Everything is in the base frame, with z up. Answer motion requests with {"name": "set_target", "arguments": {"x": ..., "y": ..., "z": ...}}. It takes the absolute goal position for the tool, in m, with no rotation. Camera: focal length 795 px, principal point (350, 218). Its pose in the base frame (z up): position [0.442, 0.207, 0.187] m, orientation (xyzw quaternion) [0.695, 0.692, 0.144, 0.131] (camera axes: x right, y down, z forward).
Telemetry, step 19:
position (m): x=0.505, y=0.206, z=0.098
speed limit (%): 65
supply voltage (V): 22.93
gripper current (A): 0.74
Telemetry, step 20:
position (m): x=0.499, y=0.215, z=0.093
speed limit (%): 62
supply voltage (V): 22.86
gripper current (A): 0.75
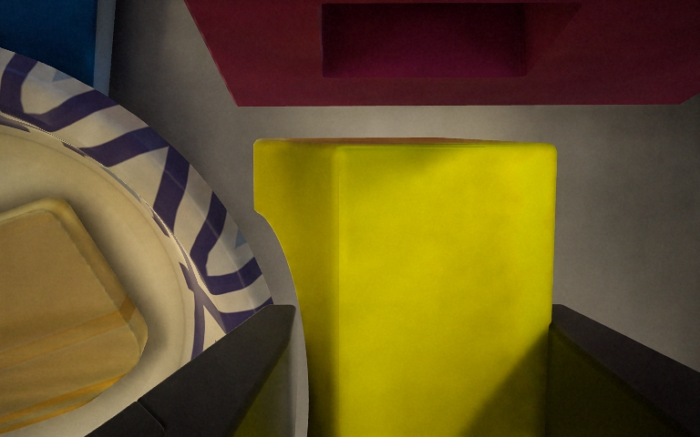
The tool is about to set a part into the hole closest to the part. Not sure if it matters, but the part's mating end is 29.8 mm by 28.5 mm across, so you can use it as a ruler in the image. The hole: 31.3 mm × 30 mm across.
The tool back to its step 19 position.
{"name": "set_target", "arguments": {"x": 0.505, "y": 0.206, "z": 0.098}}
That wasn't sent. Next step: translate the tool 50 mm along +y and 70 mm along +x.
{"name": "set_target", "arguments": {"x": 0.569, "y": 0.265, "z": 0.093}}
